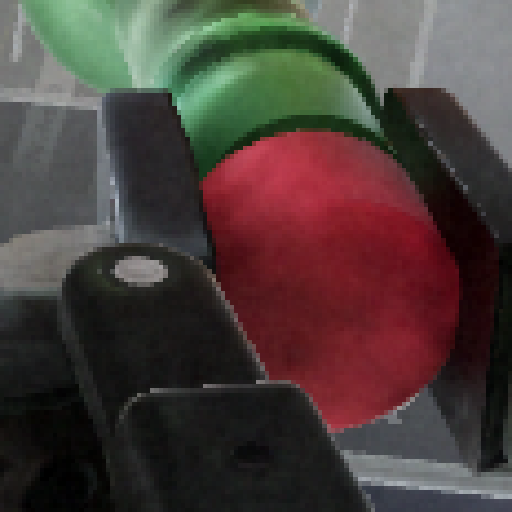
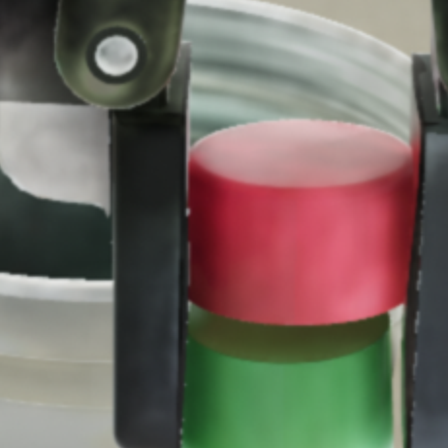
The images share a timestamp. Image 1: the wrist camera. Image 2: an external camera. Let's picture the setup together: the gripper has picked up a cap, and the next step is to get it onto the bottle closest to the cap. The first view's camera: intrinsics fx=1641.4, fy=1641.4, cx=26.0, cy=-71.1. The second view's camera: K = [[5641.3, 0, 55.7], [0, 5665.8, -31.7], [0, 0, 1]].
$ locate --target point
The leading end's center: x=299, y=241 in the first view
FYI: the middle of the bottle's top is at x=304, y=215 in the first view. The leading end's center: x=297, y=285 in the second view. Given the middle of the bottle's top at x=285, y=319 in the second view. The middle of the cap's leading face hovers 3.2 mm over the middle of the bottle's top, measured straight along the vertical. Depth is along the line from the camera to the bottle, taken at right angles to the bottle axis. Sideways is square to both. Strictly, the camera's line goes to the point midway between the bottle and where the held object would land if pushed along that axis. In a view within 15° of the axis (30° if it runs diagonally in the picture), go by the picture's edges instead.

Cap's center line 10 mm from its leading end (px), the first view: x=323, y=301
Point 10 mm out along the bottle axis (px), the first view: x=329, y=264
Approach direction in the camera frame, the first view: [-0.07, -0.28, 0.96]
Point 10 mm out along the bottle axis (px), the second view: x=285, y=227
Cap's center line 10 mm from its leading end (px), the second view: x=298, y=190
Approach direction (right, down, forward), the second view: [0.02, 0.93, 0.36]
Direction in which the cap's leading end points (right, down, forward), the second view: [0.01, 0.96, 0.29]
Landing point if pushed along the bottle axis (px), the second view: x=297, y=314
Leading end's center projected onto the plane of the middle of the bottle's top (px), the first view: x=291, y=226

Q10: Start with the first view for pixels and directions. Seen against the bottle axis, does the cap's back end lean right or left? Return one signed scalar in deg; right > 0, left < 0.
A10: -2

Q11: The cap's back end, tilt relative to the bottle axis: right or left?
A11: Left

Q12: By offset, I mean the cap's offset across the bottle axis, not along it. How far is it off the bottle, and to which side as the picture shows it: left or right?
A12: 1.6 mm to the left

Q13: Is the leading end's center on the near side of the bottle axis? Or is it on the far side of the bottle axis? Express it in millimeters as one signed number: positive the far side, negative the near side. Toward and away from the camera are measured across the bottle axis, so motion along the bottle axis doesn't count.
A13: 0.5

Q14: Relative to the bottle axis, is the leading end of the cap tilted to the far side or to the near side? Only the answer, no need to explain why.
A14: Near side

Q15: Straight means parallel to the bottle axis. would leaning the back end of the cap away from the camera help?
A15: no
